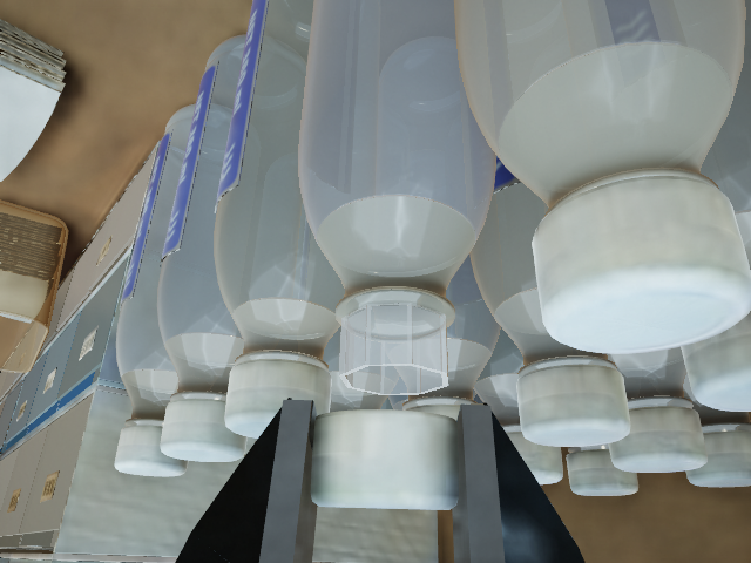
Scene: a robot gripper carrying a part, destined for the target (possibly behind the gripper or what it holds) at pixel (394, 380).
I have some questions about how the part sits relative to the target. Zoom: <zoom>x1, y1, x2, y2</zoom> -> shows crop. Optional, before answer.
<zoom>270, 280, 520, 530</zoom>
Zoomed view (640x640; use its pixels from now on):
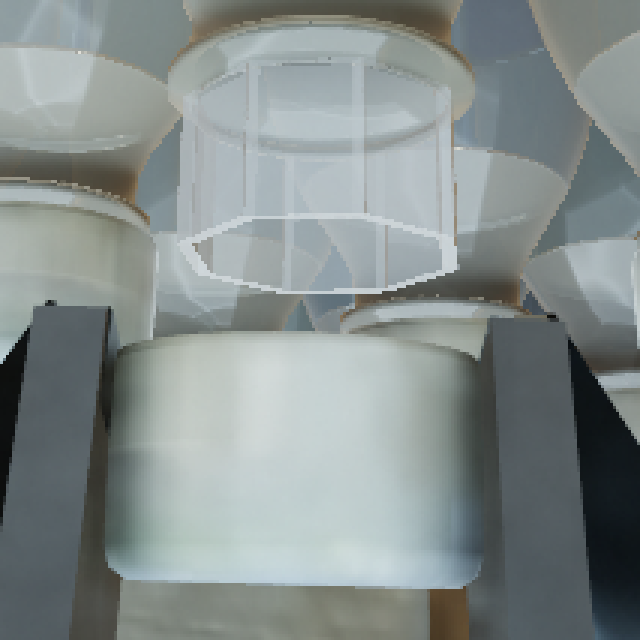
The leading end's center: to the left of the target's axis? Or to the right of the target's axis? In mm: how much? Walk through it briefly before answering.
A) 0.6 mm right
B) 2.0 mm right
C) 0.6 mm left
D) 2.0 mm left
Leading end at (296, 360), target at (319, 257)
Gap along the axis ≈ 10.2 mm
Pushed straight on, it lands at (298, 248)
Its miss has a component of 21.3 px left
Scale that way ≈ 10.89 px/mm
Offset = 21.3 / 10.89 = 2.0 mm
=> D
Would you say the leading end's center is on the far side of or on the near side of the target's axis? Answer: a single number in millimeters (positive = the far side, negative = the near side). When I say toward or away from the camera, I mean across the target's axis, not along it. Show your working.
Leading end at (296, 360), target at (319, 257)
Gap along the axis ≈ 10.2 mm
Pushed straight on, it lands at (298, 248)
Its miss has a component of 8.6 px to the near side
Scale that way ≈ 3.19 px/mm
Offset = 8.6 / 3.19 = 2.7 mm
=> -2.7
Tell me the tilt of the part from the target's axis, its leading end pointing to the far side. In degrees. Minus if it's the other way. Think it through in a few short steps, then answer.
Leading end at (296, 360)
10 mm back along its center line: (294, 480)
If it were straight, that would be at (294, 479)
The difference has a component of 1.4 px to the far side
At about 1.8 px/mm, that's 1.4 / 1.8 = 0.8 mm
Its rear end leans asin(0.8 / 10) = 5° that way, so its leading end points to the near side
=> -5
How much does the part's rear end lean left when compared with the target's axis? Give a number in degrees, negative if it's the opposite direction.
0
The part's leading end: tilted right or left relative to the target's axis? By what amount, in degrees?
0°
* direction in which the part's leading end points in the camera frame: [0.03, -0.93, 0.37]
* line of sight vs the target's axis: 73°
